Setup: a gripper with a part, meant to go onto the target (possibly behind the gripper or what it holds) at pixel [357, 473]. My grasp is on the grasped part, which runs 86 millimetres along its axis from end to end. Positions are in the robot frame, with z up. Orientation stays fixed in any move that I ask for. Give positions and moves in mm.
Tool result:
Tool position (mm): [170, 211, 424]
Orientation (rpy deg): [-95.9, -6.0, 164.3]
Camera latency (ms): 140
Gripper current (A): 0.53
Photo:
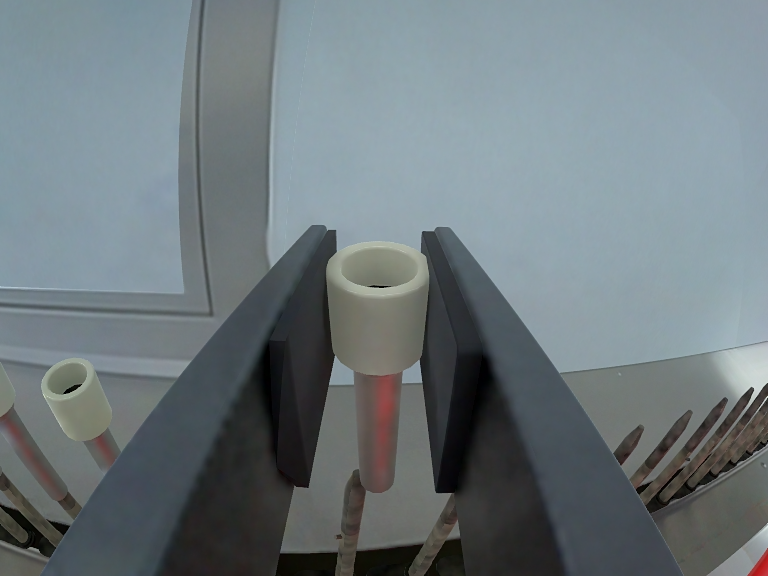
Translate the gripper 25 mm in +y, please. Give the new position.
[170, 236, 424]
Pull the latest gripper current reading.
0.53 A
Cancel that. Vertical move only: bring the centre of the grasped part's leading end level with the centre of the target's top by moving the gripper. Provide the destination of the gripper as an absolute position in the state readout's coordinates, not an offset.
[170, 211, 412]
